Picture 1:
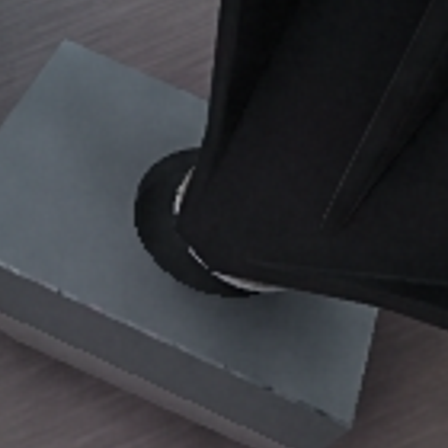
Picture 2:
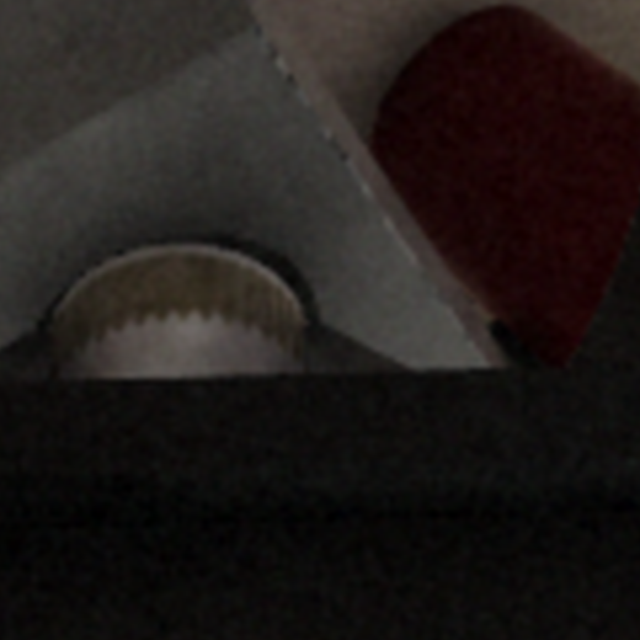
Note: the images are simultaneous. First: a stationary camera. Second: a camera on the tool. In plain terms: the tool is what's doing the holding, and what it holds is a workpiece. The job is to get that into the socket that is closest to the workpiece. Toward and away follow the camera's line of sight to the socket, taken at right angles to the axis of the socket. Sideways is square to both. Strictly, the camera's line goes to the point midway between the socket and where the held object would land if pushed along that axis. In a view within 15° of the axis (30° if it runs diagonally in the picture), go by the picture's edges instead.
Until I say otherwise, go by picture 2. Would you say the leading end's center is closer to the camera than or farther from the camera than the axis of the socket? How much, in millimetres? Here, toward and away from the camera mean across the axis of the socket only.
closer, 5.7 mm

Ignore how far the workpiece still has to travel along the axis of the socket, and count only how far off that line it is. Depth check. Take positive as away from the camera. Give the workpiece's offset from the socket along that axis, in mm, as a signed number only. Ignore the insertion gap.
-5.7

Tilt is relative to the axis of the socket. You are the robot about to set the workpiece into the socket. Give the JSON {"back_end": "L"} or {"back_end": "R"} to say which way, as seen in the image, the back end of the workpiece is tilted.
{"back_end": "L"}

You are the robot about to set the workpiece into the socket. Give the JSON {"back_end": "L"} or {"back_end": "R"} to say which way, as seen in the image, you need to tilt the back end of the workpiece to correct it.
{"back_end": "R"}

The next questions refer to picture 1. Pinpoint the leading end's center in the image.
[246, 225]

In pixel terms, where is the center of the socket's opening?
[220, 217]

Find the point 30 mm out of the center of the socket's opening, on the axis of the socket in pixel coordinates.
[268, 123]

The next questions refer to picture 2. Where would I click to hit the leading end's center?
[177, 342]

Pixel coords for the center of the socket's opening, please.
[177, 349]

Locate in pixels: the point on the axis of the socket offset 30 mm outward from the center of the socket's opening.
[226, 590]

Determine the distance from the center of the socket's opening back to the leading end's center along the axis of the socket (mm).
4.0 mm

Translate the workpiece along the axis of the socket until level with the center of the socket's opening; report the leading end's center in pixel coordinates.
[172, 315]

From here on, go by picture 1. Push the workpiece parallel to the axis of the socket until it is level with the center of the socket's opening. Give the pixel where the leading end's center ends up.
[240, 236]
